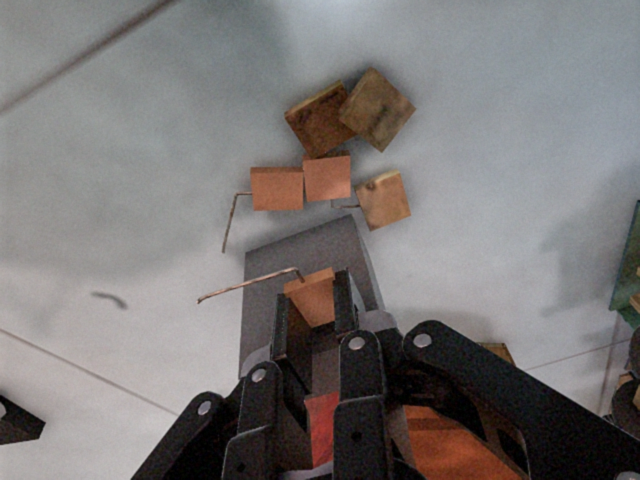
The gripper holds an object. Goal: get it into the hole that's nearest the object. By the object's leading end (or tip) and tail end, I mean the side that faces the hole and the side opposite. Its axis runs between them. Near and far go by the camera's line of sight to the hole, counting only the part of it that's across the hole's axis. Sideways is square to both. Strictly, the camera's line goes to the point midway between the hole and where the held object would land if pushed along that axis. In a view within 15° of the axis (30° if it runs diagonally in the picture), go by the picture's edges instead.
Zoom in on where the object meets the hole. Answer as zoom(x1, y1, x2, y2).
zoom(250, 250, 360, 360)
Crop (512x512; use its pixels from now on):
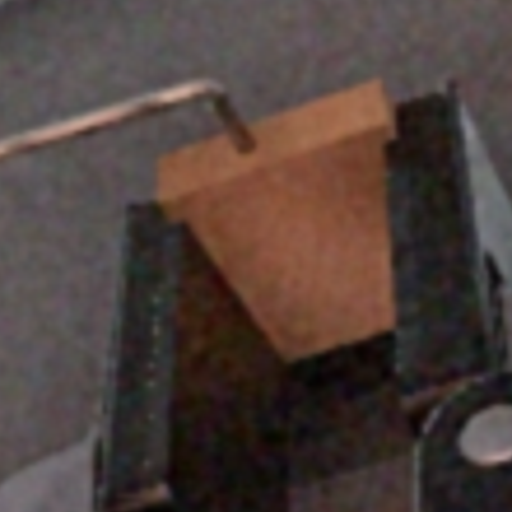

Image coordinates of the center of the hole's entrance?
(393,343)

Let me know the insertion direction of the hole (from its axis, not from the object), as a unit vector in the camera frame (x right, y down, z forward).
[0.36, 0.66, 0.66]

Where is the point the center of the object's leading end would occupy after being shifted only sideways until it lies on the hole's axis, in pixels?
(381,324)

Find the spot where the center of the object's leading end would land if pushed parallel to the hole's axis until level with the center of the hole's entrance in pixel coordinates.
(388,328)

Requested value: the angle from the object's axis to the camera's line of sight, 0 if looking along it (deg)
43 degrees

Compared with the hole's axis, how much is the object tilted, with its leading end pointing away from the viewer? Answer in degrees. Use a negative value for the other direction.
-5

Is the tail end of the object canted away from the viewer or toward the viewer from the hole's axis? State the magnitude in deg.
Away, 5 degrees

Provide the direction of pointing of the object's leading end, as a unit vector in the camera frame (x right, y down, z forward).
[0.38, 0.71, 0.59]

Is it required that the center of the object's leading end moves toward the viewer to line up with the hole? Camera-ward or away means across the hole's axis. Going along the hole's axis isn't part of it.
Yes

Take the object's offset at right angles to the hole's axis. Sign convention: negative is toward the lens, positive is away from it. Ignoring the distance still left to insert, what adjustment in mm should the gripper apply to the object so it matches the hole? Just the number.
-2

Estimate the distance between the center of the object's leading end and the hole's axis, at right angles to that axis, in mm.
2 mm
